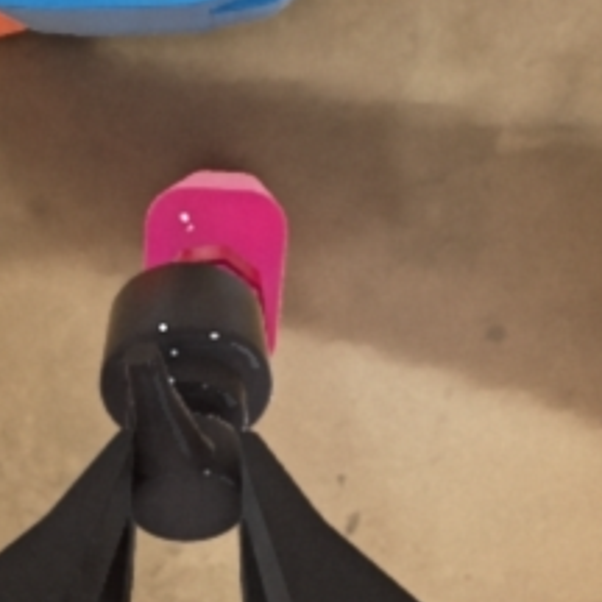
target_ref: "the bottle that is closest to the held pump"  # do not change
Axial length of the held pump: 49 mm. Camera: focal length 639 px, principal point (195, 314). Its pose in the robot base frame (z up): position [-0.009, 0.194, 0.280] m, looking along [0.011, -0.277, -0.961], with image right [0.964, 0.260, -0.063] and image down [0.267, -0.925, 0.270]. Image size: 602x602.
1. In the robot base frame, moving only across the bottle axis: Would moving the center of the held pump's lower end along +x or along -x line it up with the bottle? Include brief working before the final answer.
Move right ≈ 4.5 mm, along [1.00, 0.06, 0.00]
Move to the far side ≈ -0.8 mm, along [0.06, -1.00, 0.00]
x: 4.5 × 1.0 + -0.8 × 0.06 = 4.5 mm
Final answer: +x
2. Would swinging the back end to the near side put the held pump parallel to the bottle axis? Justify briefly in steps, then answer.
If it were straight, the held pump would be seen about 17° from end-on
It's seen about 38° from end-on
Its back end leans 38 - 17 = 21° to the far side, so its leading end points to the near side
Final answer: Yes
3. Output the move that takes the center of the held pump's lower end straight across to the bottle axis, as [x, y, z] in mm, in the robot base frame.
[4.5, 1.1, 0.0]
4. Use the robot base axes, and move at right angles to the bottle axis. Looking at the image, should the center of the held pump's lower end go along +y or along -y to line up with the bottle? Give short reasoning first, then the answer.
Move right ≈ 4.5 mm, along [1.00, 0.06, 0.00]
Move to the far side ≈ -0.8 mm, along [0.06, -1.00, 0.00]
y: 4.5 × 0.06 + -0.8 × -1.0 = 1.1 mm
Final answer: +y
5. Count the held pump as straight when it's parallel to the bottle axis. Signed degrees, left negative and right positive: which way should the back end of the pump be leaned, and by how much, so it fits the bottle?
-8°
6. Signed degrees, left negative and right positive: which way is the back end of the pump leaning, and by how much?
+8°
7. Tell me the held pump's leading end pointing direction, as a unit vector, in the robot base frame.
[-0.17, 0.33, -0.93]
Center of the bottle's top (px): (207, 316)
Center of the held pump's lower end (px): (185, 326)
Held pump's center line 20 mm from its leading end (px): (186, 387)
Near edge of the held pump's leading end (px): (203, 262)
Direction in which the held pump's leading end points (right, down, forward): [-0.02, -0.60, 0.80]
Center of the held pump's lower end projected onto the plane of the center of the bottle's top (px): (188, 315)
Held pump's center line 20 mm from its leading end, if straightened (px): (178, 355)
